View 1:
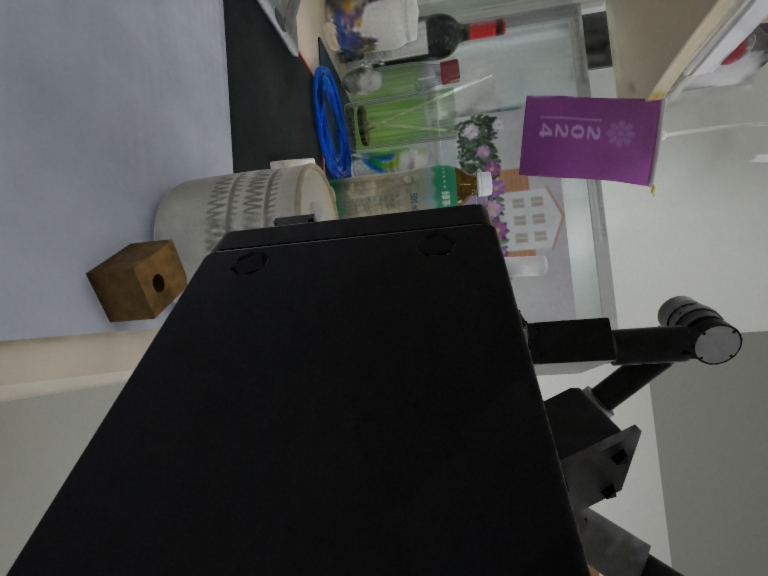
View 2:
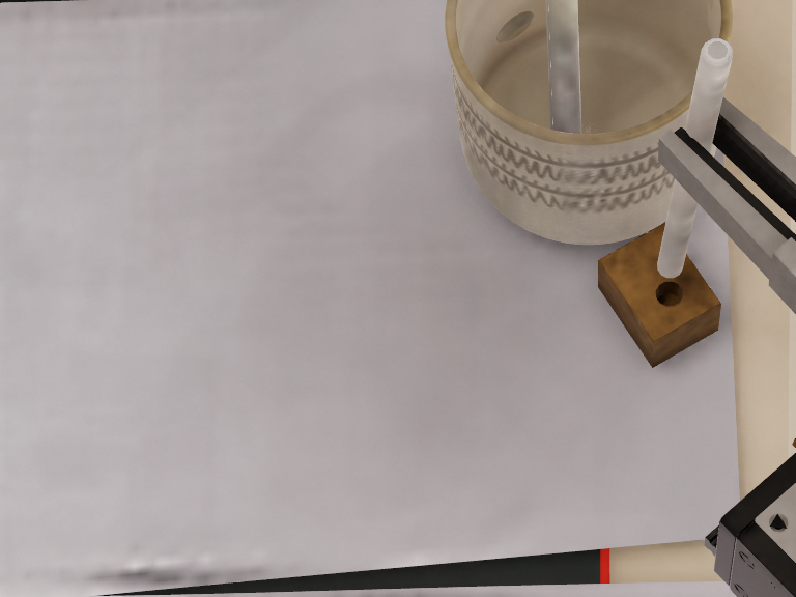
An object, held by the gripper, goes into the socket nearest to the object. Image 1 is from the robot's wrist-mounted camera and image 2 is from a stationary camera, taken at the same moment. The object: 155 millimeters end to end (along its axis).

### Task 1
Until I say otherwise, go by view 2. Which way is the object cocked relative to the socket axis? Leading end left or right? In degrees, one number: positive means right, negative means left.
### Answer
-3
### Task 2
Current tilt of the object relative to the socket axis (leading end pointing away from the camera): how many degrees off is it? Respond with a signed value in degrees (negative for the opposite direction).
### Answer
+3
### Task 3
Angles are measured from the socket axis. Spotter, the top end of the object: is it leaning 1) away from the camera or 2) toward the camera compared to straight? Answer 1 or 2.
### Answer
2
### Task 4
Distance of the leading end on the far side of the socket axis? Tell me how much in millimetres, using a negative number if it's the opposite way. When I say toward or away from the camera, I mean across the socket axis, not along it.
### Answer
+3
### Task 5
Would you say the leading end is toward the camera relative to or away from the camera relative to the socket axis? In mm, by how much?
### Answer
Away, 3 mm
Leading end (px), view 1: [190, 280]
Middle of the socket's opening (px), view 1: [158, 283]
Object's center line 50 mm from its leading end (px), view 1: [293, 276]
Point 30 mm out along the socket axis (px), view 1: [219, 277]
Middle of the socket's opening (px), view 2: [669, 293]
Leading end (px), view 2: [669, 268]
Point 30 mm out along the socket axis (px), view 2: [671, 255]
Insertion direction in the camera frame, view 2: [0.08, 0.39, 0.92]
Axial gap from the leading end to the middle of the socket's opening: 14 mm
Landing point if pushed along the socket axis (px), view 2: [668, 285]
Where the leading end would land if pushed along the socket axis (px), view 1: [162, 283]
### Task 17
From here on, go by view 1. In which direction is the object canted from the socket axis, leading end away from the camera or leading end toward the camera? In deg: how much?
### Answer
Away, 3°
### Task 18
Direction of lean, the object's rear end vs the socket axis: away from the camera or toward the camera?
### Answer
Toward
